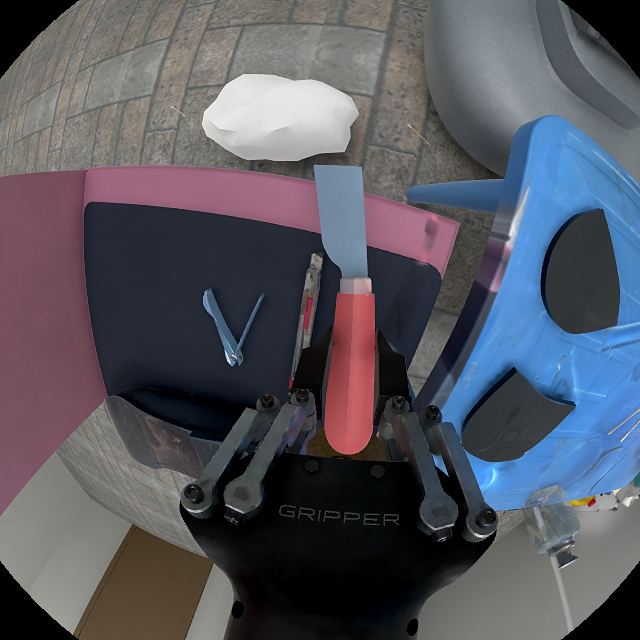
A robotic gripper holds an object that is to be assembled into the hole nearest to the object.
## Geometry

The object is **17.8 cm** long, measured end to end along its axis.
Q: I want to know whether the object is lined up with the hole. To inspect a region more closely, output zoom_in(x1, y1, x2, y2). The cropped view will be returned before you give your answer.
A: zoom_in(230, 290, 460, 520)
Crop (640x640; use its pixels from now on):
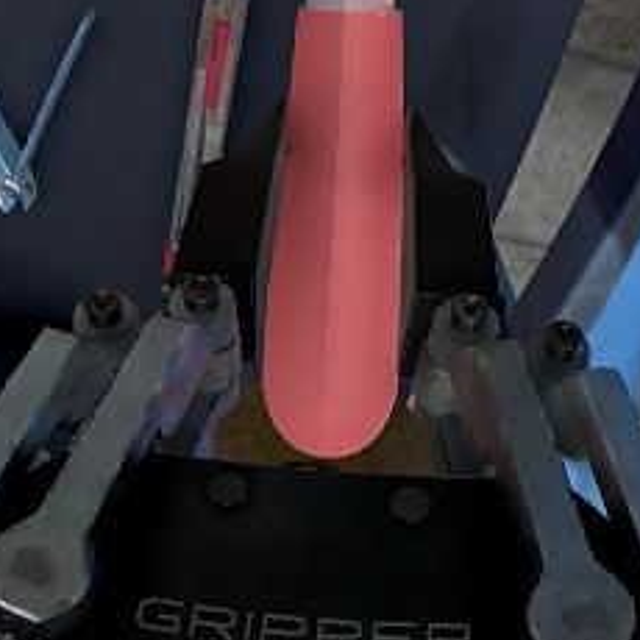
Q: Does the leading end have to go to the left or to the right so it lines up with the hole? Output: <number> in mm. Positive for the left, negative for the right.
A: -2.0
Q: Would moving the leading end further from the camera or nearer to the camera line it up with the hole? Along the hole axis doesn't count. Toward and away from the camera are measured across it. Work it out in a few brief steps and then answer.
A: Leading end at (325, 443), hole at (324, 473)
Gap along the axis ≈ 15.2 mm
Pushed straight in, it lands at (314, 479)
Its miss has a component of 7.9 px nearer to the camera
Scale that way ≈ 2.96 px/mm
Offset = 7.9 / 2.96 = 2.7 mm
So: Further
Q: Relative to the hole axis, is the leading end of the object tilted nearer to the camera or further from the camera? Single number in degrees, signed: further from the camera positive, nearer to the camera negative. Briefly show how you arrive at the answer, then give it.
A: If it were straight, the object would be seen about 41° from end-on
It's seen about 52° from end-on
Its back end leans 52 - 41 = 11° further from the camera, so its leading end points nearer to the camera
So: -11
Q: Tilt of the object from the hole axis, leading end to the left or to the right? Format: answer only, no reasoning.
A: Right
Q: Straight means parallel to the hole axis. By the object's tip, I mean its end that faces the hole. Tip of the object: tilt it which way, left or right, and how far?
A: 10° to the left
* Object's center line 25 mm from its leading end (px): (330, 358)
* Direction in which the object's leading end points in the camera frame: [0.01, 0.98, 0.20]
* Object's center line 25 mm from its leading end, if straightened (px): (346, 373)
